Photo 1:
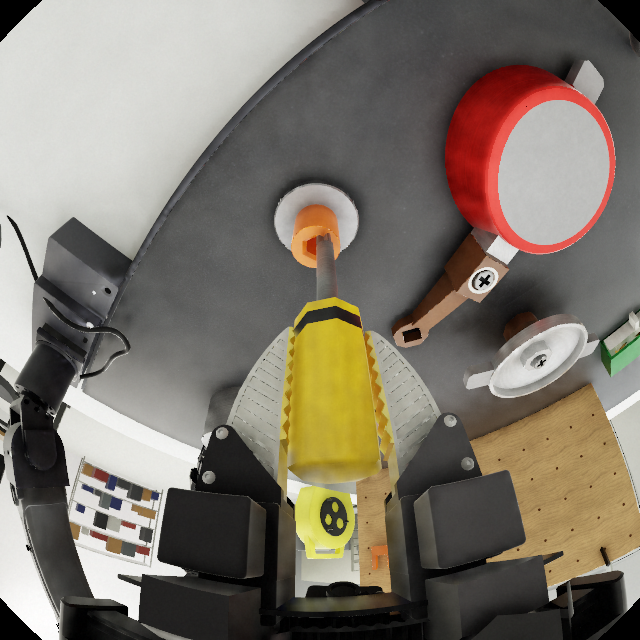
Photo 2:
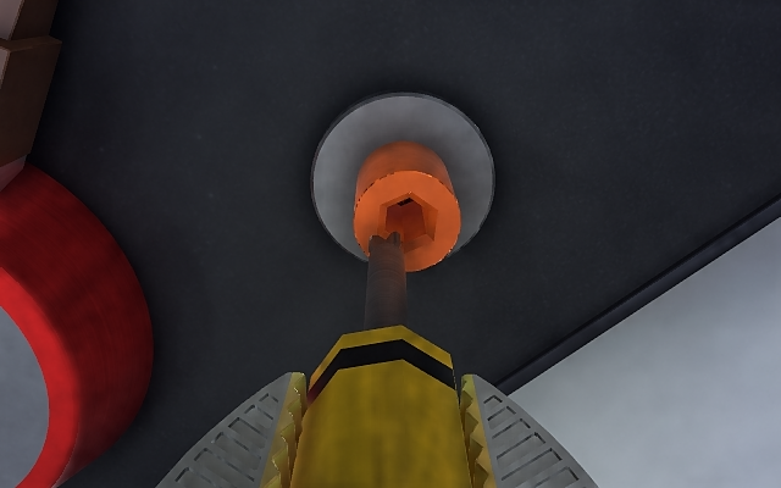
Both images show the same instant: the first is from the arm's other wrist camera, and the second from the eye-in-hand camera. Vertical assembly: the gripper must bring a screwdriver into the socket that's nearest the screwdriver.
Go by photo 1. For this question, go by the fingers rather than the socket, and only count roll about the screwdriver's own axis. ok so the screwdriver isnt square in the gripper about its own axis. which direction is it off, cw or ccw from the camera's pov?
ccw
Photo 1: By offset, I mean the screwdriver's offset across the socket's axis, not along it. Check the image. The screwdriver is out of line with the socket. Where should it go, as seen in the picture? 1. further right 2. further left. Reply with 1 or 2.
2
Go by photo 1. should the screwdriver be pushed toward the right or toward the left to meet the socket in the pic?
toward the left
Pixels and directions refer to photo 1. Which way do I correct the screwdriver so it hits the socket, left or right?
left
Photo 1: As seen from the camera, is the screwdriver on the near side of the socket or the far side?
near
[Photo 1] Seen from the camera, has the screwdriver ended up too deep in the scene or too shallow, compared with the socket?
Too shallow
